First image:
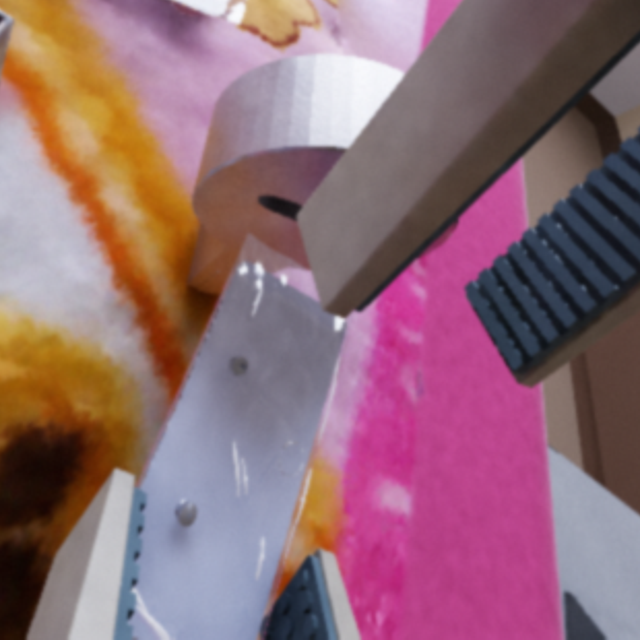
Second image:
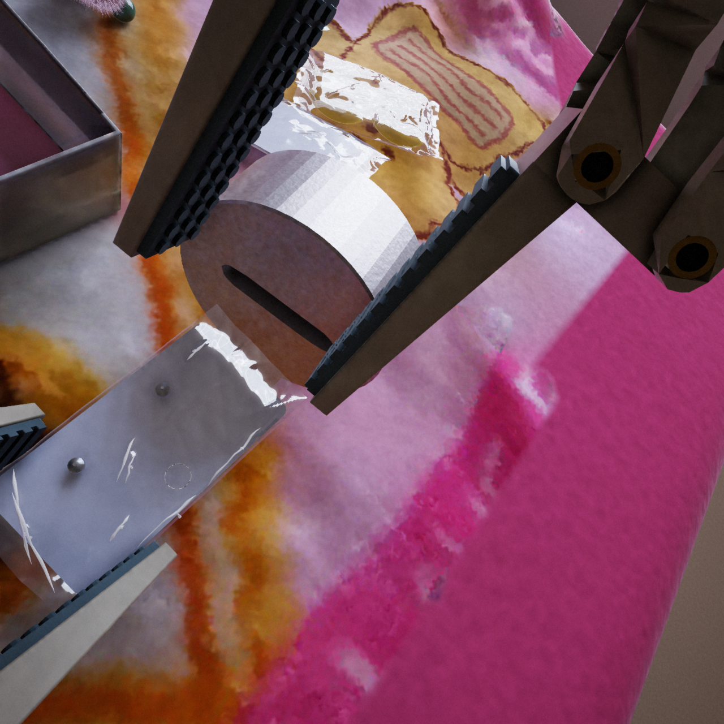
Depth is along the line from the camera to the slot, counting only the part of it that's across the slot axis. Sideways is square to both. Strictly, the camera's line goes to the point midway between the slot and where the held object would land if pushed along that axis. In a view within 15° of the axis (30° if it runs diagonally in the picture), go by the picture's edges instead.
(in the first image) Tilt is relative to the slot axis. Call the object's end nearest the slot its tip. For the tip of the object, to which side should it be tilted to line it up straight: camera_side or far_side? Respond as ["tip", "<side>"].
["tip", "far_side"]

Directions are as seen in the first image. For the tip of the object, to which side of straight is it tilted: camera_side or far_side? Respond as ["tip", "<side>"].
["tip", "camera_side"]

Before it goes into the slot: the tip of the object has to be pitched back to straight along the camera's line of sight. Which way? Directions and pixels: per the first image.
Away from the lens

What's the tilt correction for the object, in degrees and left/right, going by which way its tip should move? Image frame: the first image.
16° left

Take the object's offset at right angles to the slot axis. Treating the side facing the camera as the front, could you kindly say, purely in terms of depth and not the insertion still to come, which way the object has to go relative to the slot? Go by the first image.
Toward the front

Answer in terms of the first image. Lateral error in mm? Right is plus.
-4 mm

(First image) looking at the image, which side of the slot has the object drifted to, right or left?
left
